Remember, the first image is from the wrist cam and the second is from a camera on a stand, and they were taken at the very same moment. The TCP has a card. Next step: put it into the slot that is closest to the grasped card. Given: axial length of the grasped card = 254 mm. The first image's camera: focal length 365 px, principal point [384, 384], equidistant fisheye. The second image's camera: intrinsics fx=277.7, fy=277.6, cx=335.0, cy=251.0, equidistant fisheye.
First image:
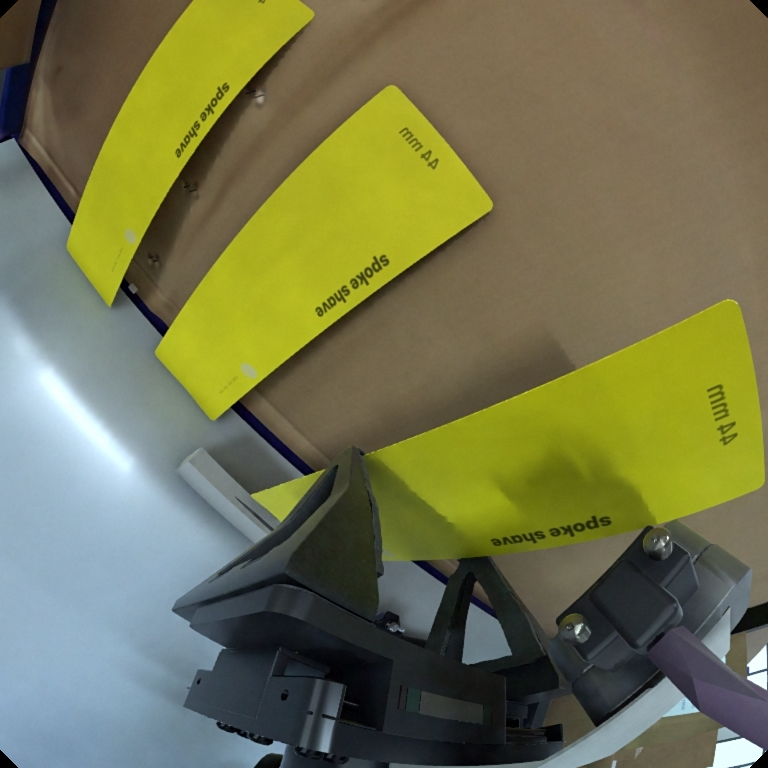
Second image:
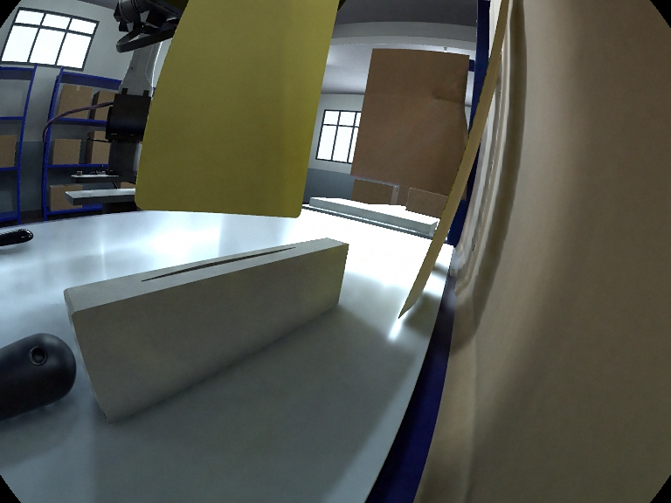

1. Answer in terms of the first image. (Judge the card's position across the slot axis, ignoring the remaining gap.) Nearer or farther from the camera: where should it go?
nearer
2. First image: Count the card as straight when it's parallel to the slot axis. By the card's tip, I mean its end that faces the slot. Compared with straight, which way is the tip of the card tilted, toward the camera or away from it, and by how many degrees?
Away from the camera, 6°
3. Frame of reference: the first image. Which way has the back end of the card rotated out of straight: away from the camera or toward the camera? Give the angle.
Toward the camera, 6°
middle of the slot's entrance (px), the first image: [273, 530]
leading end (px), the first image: [290, 530]
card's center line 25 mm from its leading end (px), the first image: [307, 528]
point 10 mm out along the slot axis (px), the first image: [279, 530]
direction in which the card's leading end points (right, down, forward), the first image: [-0.63, 0.37, 0.69]
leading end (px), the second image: [235, 214]
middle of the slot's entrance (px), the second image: [234, 259]
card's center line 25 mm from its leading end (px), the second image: [247, 142]
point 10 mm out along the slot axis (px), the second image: [236, 233]
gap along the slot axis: 18 mm
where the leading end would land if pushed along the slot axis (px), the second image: [231, 263]
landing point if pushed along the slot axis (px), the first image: [278, 530]
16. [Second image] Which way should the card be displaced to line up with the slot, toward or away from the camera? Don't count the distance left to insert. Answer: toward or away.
away
